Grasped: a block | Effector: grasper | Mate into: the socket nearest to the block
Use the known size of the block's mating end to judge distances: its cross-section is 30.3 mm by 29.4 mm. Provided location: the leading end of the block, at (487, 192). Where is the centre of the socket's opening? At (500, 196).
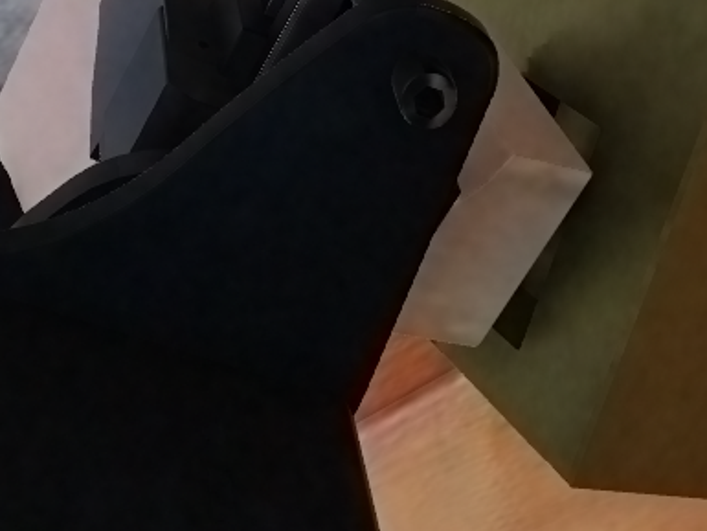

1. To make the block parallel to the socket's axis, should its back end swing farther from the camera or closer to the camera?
Farther
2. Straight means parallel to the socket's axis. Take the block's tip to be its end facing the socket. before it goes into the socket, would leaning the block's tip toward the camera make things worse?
no
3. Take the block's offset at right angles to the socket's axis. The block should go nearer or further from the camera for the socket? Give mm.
Further, 6.0 mm.
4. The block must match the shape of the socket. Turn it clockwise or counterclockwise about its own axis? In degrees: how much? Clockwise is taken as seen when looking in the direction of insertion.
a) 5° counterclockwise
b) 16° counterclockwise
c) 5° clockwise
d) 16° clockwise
b
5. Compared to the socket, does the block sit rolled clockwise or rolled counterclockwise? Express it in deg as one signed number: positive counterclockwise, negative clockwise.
-16
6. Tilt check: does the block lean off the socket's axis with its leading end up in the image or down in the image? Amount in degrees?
Down, 1°
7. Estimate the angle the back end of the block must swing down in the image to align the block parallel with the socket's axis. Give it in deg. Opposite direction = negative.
1
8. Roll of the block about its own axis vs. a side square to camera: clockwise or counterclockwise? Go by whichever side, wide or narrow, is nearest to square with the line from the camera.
Clockwise
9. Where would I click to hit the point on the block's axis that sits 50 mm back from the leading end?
(153, 125)
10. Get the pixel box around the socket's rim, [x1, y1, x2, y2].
[412, 49, 601, 355]
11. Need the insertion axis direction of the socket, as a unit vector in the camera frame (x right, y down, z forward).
[0.88, 0.17, 0.44]
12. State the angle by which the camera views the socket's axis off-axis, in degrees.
56°
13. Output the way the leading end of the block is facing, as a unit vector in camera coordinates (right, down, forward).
[0.85, 0.18, 0.50]
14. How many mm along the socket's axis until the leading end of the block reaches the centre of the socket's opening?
6.1 mm
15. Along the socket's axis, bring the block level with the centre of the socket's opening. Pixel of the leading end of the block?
(525, 198)
